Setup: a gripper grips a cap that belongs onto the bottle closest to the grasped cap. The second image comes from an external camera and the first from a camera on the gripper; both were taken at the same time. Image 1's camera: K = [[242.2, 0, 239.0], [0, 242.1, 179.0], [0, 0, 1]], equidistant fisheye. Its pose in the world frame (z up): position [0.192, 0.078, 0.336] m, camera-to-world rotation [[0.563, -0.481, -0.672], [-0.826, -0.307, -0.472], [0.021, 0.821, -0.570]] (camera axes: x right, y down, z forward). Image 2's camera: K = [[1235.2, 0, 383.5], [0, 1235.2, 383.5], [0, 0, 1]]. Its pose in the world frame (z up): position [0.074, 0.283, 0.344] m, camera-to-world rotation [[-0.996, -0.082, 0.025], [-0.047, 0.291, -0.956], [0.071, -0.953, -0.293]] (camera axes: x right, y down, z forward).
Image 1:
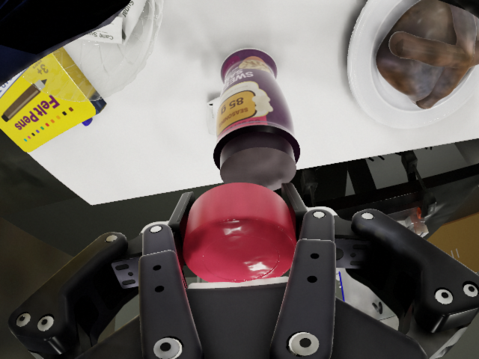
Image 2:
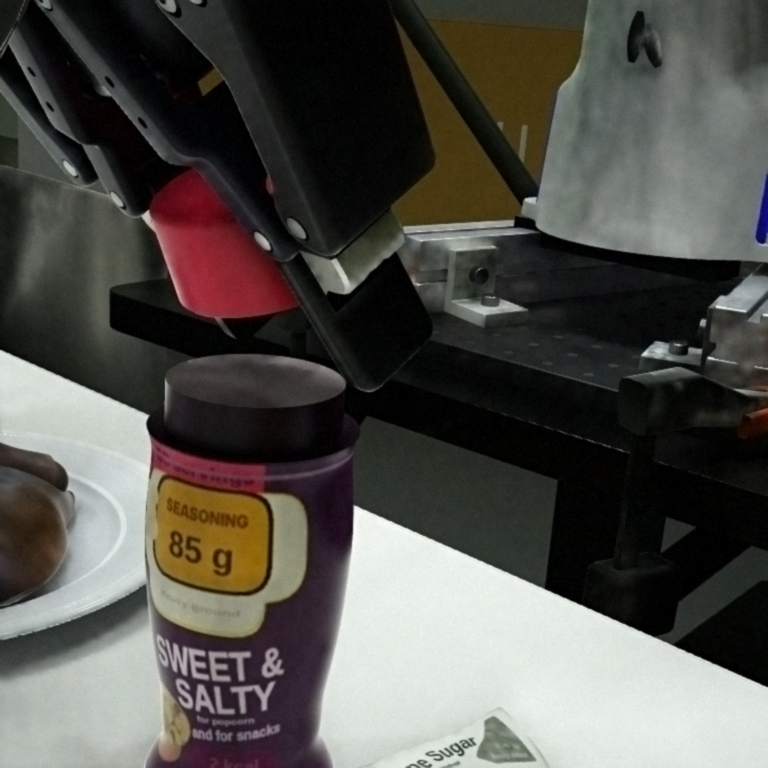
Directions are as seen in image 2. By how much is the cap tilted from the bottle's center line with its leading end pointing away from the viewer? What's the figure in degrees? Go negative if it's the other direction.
10
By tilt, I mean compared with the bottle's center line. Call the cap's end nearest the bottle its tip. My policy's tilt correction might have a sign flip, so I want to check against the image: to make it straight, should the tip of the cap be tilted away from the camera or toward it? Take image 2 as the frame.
The tip should be tilted toward the camera.
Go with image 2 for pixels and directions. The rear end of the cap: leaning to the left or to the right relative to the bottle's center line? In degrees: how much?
19° left
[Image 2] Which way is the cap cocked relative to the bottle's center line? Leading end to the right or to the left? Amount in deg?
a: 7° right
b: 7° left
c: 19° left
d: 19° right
d
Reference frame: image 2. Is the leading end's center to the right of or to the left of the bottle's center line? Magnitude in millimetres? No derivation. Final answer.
6 mm right
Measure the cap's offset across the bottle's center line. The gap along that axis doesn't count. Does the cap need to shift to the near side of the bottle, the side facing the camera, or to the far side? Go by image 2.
far
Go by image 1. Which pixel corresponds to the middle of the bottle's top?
[258, 173]
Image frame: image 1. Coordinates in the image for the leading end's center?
[239, 224]
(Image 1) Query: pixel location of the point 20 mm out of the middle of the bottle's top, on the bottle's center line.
[260, 205]
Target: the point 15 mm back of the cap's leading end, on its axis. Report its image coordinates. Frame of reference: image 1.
[240, 247]
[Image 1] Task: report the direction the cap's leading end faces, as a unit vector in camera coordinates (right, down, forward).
[-0.02, -0.55, 0.83]
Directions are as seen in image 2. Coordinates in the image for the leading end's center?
[287, 264]
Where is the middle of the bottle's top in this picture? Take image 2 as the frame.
[256, 378]
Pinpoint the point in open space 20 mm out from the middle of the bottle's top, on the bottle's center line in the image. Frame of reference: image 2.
[259, 295]
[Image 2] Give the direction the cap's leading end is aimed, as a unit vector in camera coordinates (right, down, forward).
[0.25, 0.85, 0.46]
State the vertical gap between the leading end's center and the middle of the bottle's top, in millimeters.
30
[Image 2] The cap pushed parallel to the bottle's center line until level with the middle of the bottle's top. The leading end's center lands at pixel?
[280, 392]
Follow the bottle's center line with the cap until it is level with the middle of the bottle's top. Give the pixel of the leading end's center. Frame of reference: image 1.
[238, 174]
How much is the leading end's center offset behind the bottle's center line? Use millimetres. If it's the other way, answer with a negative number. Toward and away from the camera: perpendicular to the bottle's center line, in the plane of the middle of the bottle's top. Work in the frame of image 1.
0
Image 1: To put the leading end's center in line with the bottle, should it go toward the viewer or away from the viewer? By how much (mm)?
0 mm
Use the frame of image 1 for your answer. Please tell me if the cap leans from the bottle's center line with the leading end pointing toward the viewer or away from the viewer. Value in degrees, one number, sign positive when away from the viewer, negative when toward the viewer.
21
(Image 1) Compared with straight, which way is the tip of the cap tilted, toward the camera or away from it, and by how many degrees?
Away from the camera, 21°
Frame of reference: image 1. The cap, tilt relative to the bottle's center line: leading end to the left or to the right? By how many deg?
1° left
